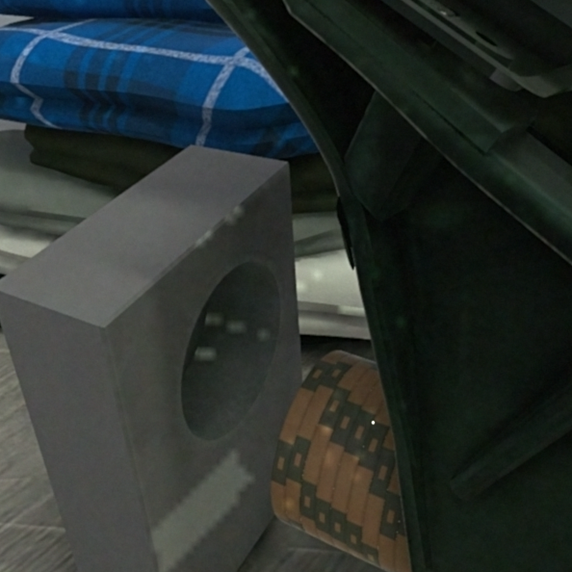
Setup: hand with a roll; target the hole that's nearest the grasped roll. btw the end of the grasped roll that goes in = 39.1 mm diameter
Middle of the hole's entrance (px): (235, 350)
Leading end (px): (314, 435)
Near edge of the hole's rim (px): (192, 332)
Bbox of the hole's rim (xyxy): [180, 261, 280, 440]
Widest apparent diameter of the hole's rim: 187 px
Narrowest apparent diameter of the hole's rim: 85 px
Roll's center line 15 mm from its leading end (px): (378, 460)
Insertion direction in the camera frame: [-0.83, -0.20, 0.52]
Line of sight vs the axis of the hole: 63 deg
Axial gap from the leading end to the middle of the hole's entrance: 22.0 mm
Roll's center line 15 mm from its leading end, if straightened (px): (378, 459)
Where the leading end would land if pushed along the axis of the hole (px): (231, 403)
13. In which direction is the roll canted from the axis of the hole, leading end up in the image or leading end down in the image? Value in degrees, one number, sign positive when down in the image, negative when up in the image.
-1
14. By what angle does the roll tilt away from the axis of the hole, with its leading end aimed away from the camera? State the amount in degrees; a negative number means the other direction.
0
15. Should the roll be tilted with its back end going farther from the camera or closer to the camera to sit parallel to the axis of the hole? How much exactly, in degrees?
0 deg
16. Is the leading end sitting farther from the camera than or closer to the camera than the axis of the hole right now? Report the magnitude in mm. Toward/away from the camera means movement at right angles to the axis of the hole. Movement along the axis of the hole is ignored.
Farther, 6.8 mm
